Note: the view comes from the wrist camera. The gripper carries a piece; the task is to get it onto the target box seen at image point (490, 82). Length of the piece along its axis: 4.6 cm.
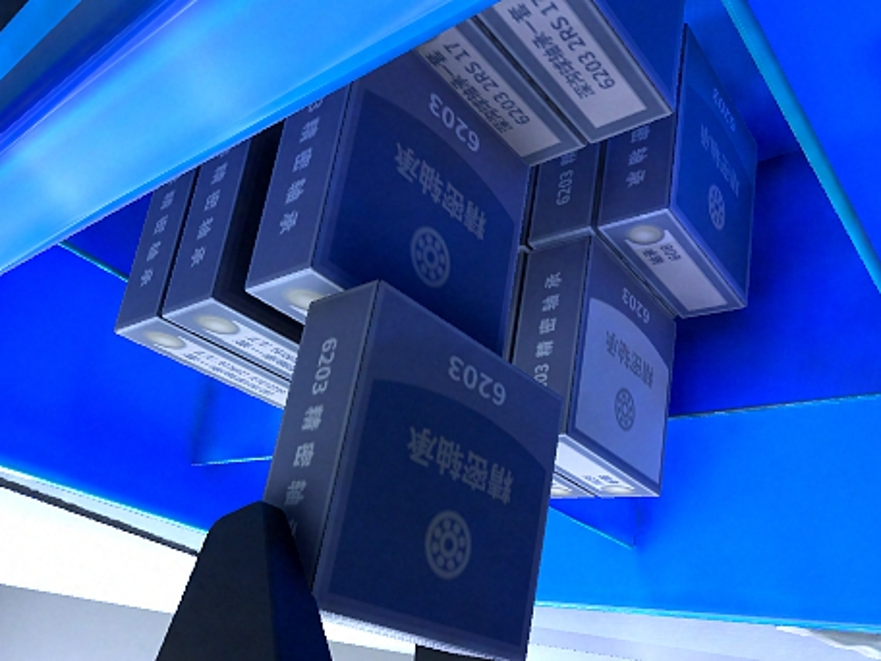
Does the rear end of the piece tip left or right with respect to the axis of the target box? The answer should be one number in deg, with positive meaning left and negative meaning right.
1.2
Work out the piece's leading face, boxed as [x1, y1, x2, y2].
[308, 276, 566, 407]
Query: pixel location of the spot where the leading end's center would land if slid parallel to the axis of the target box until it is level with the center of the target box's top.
(485, 113)
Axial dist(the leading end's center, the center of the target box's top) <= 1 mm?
No
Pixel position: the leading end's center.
(445, 352)
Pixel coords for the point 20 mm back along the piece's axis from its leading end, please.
(423, 469)
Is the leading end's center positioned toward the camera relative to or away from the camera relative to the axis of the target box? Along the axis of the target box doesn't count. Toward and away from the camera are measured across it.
Away
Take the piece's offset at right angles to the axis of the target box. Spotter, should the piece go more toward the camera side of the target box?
Yes
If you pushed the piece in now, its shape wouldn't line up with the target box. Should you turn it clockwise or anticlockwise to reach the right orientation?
Turn it clockwise.
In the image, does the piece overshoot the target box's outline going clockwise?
No.
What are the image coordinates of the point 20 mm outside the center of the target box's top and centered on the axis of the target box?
(472, 185)
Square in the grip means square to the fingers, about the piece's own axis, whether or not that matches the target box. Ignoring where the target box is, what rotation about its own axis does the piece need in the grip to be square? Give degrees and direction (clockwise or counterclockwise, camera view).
7.5° clockwise
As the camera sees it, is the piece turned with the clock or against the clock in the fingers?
against
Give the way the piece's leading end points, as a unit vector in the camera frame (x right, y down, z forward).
[0.19, -0.95, 0.25]
